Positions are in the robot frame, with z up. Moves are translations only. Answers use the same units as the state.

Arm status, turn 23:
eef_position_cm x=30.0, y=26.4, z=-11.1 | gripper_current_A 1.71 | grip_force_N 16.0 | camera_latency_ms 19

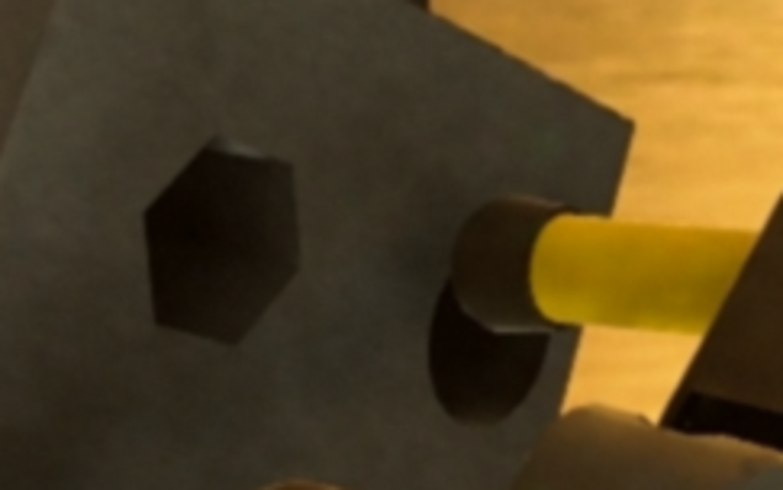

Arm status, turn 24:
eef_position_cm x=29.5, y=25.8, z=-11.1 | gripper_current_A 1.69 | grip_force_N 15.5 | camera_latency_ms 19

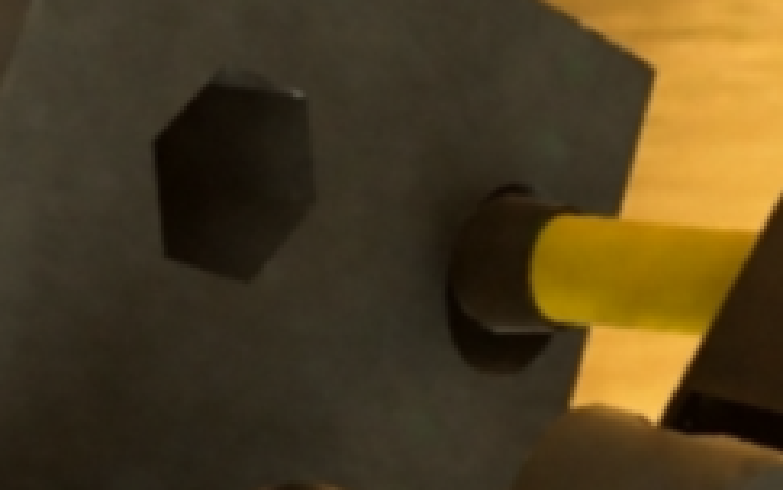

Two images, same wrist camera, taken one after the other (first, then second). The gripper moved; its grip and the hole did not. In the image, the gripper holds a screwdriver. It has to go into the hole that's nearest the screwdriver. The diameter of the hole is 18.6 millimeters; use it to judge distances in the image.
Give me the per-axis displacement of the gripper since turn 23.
x=-0.5, y=-0.6, z=0.0

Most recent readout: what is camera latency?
19 ms
